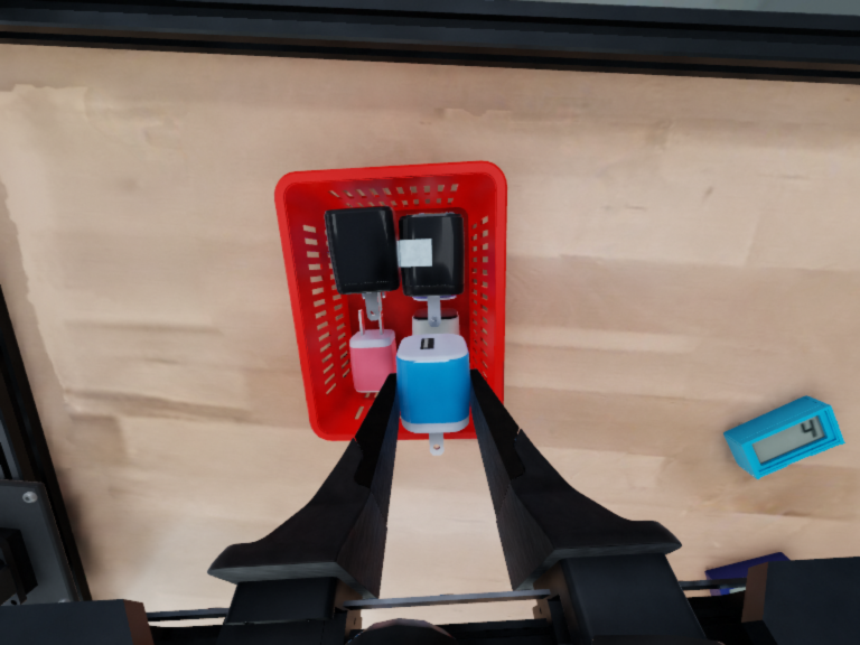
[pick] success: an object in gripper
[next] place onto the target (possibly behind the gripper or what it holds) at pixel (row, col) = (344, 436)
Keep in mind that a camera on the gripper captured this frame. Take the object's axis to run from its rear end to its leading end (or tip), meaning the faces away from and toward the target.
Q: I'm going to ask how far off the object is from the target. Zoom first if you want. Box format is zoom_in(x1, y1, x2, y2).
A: zoom_in(360, 310, 490, 440)
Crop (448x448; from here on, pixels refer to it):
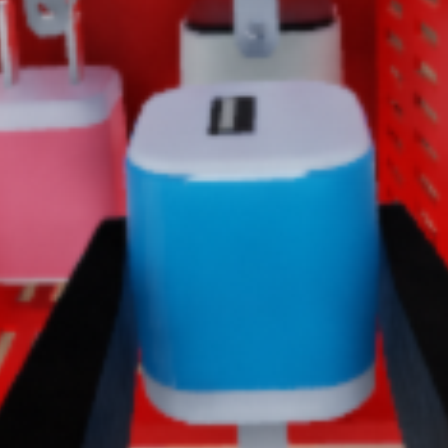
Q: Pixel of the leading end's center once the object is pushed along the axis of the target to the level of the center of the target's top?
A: [260, 115]
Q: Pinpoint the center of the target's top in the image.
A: [261, 117]
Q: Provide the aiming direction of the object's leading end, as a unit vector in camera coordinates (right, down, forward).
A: [0.02, -0.30, 0.95]
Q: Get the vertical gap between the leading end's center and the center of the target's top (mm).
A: 33.4
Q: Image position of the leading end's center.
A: [255, 188]
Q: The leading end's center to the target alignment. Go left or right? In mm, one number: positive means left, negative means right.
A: -0.3
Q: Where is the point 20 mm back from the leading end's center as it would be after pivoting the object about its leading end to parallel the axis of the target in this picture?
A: [251, 250]
